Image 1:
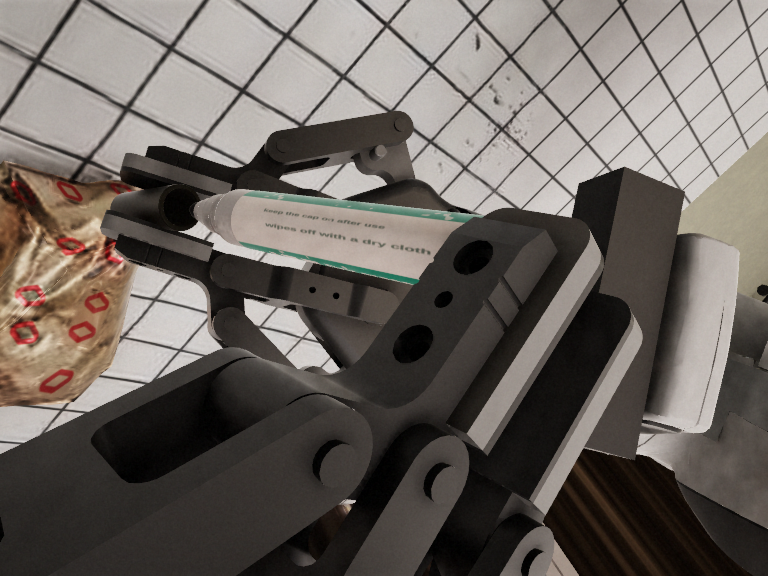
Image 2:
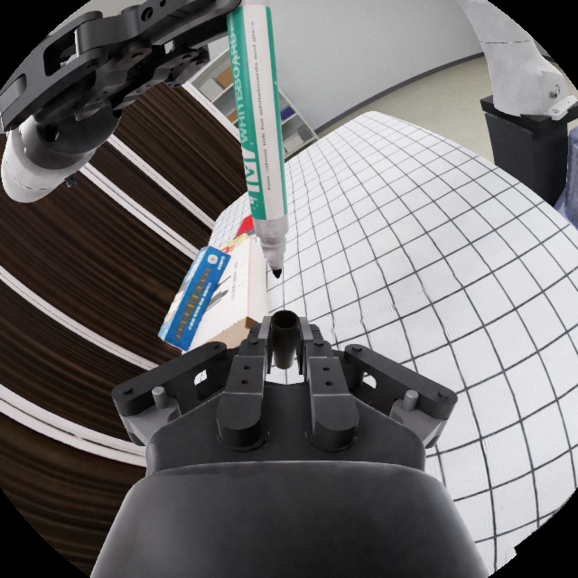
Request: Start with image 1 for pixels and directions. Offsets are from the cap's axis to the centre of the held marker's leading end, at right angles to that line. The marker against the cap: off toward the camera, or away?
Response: toward the camera
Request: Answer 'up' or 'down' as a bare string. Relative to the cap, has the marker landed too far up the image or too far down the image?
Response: down
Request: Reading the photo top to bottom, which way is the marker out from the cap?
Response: Toward the bottom
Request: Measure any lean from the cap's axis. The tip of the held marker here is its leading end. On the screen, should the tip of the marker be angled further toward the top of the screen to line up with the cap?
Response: No
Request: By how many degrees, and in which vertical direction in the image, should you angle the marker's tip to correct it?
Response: 6° down
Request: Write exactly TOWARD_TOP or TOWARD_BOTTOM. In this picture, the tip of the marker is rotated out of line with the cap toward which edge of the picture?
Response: TOWARD_TOP
